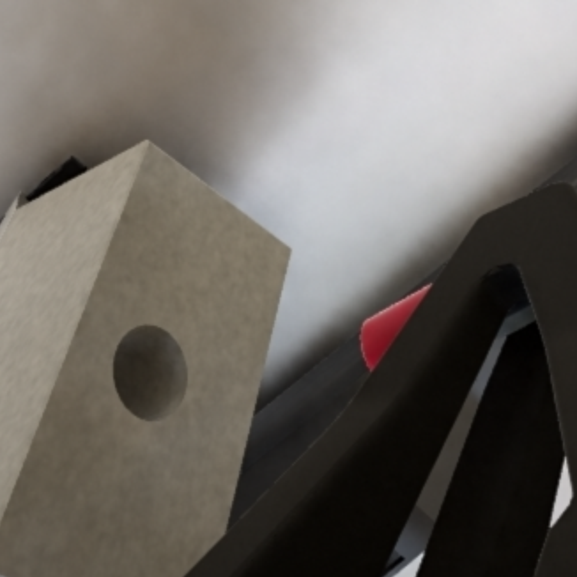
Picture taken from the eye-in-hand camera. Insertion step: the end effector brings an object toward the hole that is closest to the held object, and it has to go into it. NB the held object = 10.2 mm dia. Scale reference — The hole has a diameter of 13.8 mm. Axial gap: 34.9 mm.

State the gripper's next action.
Swing the object's tail end 9° down in the image and 10° toward the camera, pivoting on its leading end. Move the object 8 mm up in the image and 7 mm toward the camera. Then slide it straight in.
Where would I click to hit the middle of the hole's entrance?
(151, 372)
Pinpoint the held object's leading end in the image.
(375, 360)
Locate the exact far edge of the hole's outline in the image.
(185, 361)
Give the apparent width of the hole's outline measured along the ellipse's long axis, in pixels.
97 px
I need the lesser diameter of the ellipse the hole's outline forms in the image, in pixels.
74 px
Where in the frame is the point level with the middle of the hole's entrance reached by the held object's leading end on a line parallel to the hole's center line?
(201, 416)
